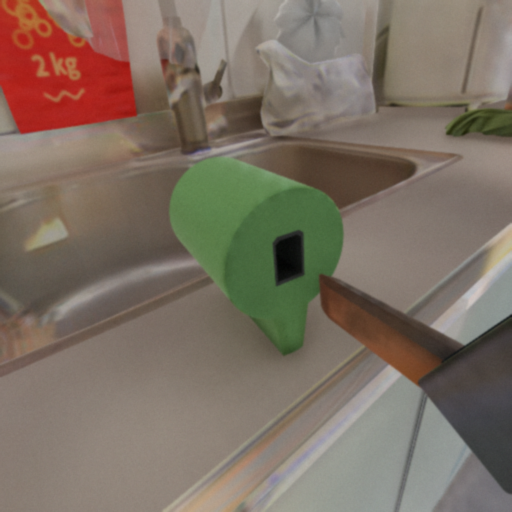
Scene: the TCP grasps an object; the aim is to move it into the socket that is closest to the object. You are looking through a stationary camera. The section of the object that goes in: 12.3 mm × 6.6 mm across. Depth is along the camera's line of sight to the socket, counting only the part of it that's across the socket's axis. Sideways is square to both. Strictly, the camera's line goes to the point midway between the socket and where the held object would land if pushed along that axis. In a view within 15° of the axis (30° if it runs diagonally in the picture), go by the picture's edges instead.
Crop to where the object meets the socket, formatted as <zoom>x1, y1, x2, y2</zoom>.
<zoom>230, 220, 450, 440</zoom>
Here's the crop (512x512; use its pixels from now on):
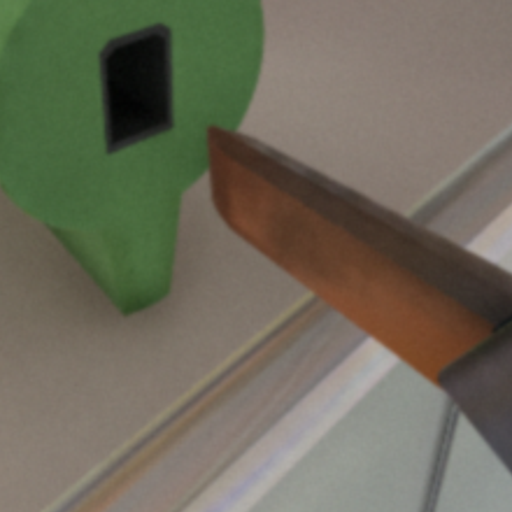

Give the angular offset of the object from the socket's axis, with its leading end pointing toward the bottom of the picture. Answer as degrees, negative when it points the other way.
3

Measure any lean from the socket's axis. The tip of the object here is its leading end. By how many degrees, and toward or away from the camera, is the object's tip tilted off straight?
5 degrees, away from the camera.

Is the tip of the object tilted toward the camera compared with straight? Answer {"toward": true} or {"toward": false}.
{"toward": false}

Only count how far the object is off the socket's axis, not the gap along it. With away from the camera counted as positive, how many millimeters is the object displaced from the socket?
1.4 mm

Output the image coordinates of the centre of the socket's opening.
(138, 88)

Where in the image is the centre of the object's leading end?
(208, 160)

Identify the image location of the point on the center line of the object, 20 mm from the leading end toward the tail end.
(316, 228)

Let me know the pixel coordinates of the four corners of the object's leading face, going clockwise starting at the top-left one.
(201, 123), (210, 119), (215, 195), (207, 199)

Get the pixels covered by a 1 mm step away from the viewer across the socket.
4.7

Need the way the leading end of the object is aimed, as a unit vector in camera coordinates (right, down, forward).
[-0.46, -0.31, 0.83]

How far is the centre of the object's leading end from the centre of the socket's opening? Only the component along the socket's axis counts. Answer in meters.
0.0183 m

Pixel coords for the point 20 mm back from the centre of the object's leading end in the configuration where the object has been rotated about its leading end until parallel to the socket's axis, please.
(317, 241)

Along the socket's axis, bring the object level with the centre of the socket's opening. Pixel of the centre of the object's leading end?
(134, 105)
